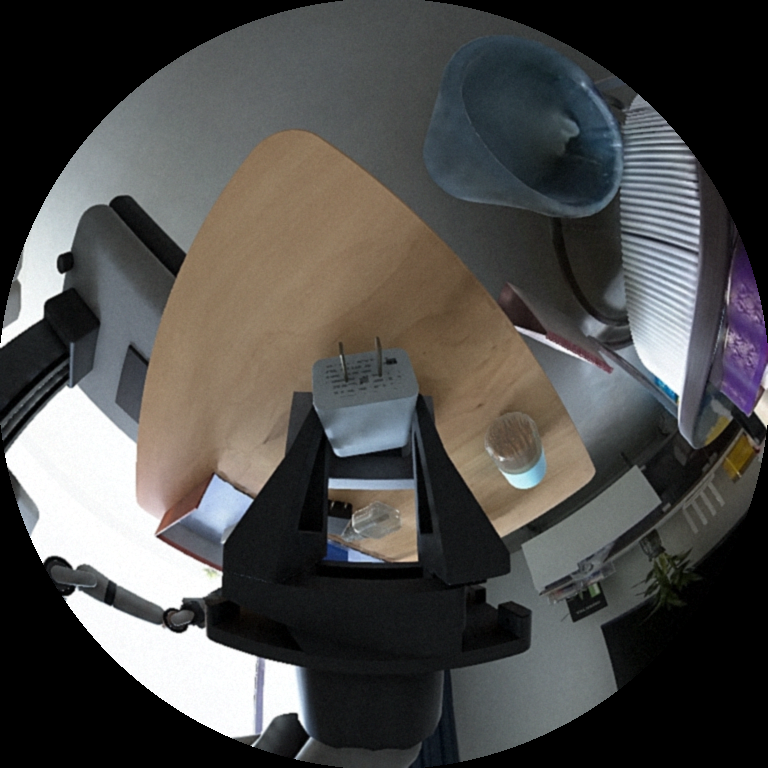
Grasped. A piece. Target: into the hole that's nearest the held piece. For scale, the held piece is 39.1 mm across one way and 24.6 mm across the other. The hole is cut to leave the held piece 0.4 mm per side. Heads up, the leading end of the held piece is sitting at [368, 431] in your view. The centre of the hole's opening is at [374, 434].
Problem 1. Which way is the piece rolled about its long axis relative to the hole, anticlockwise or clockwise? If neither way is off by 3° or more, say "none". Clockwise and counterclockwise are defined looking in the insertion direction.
anticlockwise
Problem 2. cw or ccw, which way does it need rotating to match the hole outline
cw
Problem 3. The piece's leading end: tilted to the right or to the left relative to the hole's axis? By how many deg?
5.5° right
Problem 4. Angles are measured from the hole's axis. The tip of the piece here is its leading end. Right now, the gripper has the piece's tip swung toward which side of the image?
Right
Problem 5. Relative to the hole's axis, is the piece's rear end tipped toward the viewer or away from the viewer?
away
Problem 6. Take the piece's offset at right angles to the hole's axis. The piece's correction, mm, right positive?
3.3 mm
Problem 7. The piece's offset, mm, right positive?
-3.3 mm
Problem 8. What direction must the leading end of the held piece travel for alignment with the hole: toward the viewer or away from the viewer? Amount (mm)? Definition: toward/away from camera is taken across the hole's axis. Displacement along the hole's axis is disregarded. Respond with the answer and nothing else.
0.7 mm away
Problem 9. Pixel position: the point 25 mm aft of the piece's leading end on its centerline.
[366, 407]
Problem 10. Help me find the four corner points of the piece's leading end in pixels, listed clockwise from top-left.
[330, 417], [399, 405], [410, 445], [335, 458]
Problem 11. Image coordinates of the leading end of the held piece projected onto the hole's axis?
[375, 430]
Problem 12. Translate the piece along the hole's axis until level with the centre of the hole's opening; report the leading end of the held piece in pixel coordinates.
[368, 434]
